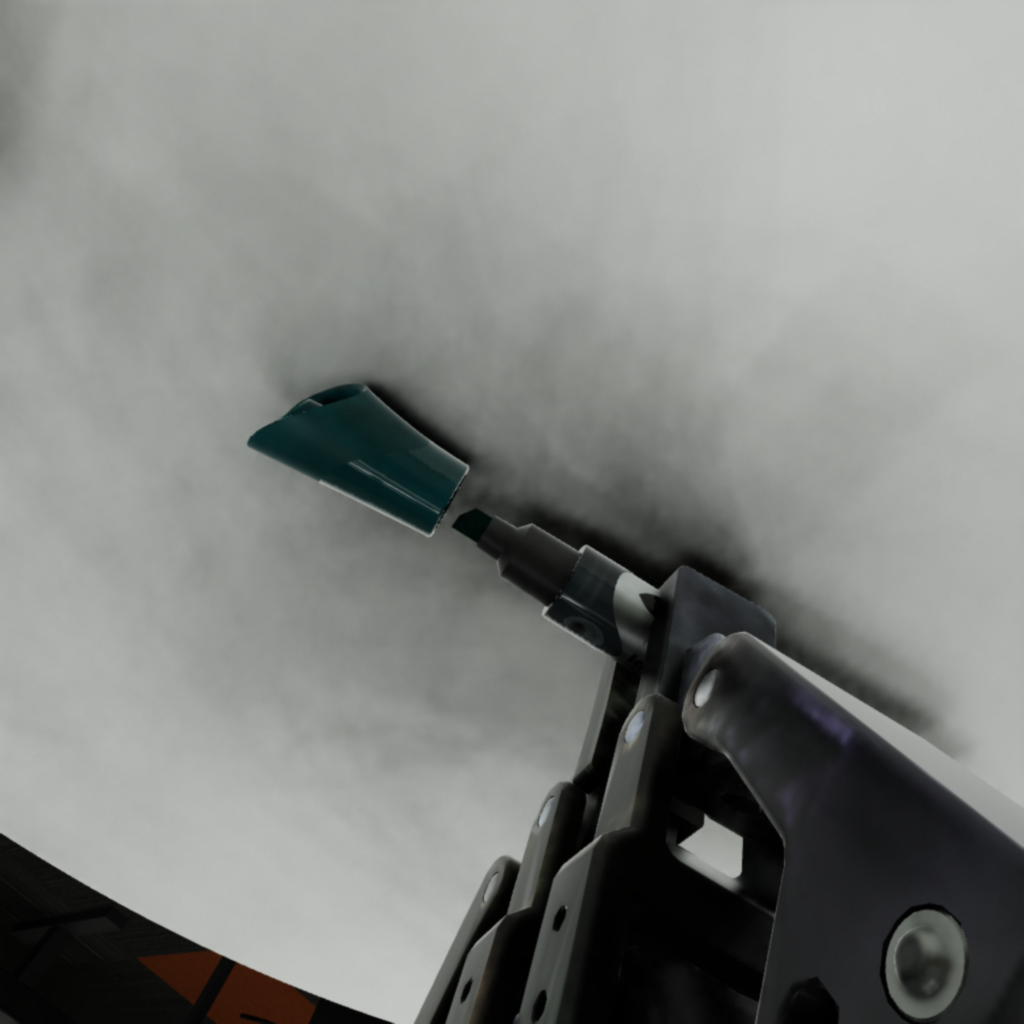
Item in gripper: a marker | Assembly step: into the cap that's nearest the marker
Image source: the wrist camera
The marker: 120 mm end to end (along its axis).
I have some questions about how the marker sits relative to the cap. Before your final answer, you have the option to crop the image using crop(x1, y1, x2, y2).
crop(410, 400, 640, 630)
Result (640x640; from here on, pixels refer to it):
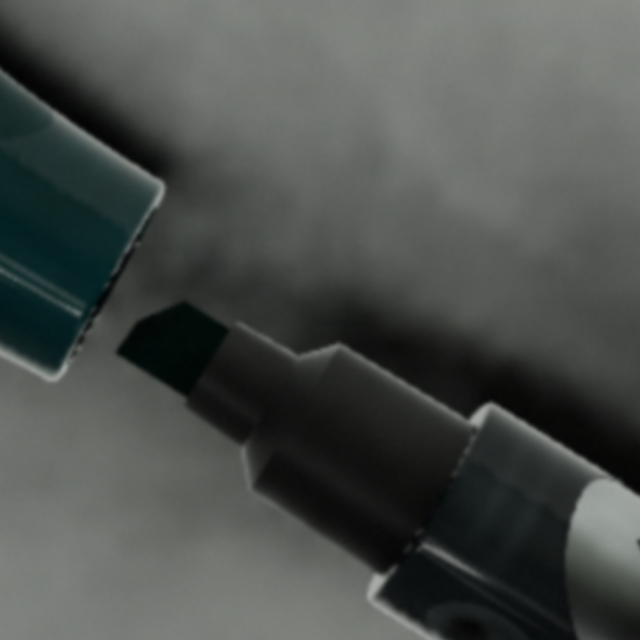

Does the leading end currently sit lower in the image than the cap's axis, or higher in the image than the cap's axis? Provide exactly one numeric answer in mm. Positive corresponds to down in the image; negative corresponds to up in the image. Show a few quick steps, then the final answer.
Leading end at [132, 324], cap at [111, 284]
Gap along the axis ≈ 2.8 mm
Pushed straight in, it lands at [98, 305]
Its miss has a component of 25.4 px down in the image
Scale that way ≈ 14.02 px/mm
Offset = 25.4 / 14.02 = 1.8 mm
So: 1.8

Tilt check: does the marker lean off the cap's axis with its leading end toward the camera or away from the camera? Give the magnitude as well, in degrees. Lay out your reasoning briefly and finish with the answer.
If it were straight, the marker would be seen about 89° from end-on
It's seen about 86° from end-on
Its back end leans 89 - 86 = 3° toward the camera, so its leading end points away from the camera
So: Away, 3 degrees

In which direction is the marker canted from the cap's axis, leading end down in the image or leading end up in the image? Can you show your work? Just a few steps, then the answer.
Leading end at [132, 324]
30 mm back along its center line: [493, 549]
If it were straight, that would be at [499, 529]
The difference has a component of 20.4 px down in the image
At about 14.09 px/mm, that's 20.4 / 14.09 = 1.4 mm
Its back end leans asin(1.4 / 30) = 3° that way, so its leading end points up in the image
So: Up

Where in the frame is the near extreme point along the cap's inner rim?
[109, 282]

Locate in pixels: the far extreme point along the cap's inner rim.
[114, 286]

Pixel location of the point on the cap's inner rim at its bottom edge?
[65, 367]

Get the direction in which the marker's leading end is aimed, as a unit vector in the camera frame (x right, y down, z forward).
[-0.85, -0.53, 0.01]

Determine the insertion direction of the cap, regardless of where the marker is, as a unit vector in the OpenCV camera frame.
[-0.87, -0.49, -0.05]

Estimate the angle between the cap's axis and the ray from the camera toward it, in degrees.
88 degrees

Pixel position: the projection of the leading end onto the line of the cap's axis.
[145, 302]

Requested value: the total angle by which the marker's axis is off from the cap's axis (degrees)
4 degrees
